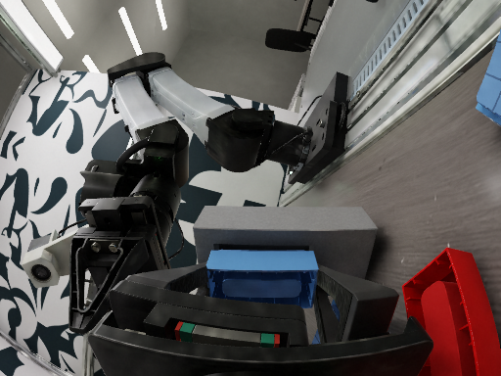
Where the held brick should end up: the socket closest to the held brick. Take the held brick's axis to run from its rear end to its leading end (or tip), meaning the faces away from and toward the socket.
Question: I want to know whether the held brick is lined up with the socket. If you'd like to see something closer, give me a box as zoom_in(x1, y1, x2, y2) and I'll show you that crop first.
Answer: zoom_in(170, 180, 350, 360)
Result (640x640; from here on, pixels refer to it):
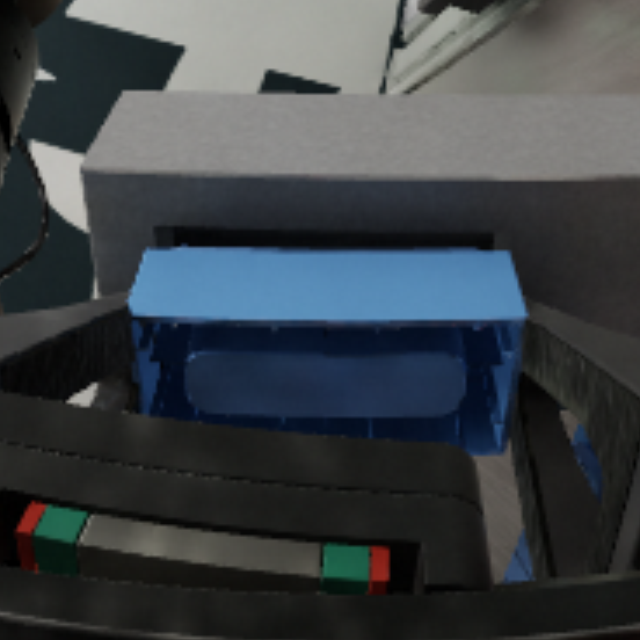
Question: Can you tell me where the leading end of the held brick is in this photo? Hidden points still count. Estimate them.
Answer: (327, 305)
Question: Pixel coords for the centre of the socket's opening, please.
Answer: (330, 303)
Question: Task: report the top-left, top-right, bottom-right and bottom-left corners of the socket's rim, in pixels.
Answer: (153, 225), (510, 231), (491, 368), (168, 360)
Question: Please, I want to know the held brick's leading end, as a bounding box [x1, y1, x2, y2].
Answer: [166, 244, 489, 357]
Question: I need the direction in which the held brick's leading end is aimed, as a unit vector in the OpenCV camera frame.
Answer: [0.06, -0.33, 0.94]
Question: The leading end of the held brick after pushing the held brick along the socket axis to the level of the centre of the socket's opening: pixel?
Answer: (328, 294)
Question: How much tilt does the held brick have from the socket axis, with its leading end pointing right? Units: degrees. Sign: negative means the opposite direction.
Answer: -1
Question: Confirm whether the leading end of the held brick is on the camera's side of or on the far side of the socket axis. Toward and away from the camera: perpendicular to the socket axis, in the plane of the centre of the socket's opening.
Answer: camera's side
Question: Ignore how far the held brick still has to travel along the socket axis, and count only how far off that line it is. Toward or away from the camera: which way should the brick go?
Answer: Away from the camera
